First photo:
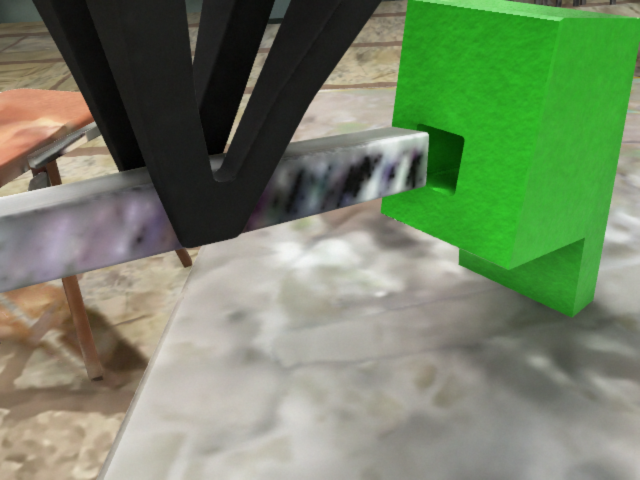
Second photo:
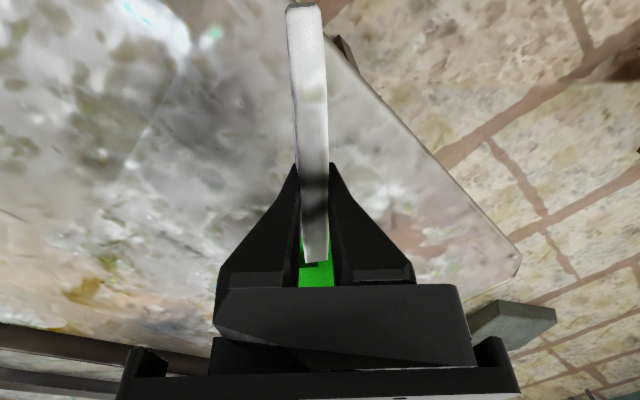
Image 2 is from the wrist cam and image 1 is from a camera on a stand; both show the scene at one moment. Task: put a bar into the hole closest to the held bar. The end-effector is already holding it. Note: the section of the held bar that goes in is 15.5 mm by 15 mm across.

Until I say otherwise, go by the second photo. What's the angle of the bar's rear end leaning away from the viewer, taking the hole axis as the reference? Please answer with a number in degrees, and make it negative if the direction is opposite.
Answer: 1
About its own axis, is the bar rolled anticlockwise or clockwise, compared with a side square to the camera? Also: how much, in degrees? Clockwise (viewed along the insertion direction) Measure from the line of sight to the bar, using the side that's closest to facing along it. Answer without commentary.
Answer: Anticlockwise, 7°
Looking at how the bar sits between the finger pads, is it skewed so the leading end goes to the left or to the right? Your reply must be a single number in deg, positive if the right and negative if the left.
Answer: 1
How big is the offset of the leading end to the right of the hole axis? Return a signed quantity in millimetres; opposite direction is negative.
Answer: 5.8
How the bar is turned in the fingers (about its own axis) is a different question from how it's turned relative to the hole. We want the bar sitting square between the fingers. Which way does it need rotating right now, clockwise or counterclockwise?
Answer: It needs rotating clockwise, by 8°.
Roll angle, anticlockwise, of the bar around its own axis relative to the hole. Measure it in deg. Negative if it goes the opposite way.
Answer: 7
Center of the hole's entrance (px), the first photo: (435, 159)
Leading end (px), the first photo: (409, 155)
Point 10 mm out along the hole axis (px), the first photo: (412, 164)
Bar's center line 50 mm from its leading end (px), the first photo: (268, 186)
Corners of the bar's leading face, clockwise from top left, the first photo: (390, 125), (431, 132), (428, 186), (389, 177)
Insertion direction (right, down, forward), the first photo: [0.74, -0.21, 0.63]
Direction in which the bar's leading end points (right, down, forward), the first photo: [0.74, -0.22, 0.63]
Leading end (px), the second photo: (314, 252)
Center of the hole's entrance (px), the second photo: (306, 255)
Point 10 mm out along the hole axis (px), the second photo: (305, 248)
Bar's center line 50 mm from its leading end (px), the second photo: (312, 205)
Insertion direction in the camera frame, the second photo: [0.01, 0.61, 0.79]
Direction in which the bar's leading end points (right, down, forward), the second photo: [0.01, 0.62, 0.79]
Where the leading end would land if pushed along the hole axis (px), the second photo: (315, 255)
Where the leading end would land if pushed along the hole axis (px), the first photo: (420, 153)
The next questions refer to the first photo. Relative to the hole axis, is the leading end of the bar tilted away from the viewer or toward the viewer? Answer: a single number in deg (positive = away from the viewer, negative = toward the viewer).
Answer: 0
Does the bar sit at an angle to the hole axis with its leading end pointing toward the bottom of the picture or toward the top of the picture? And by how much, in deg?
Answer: Up, 1°
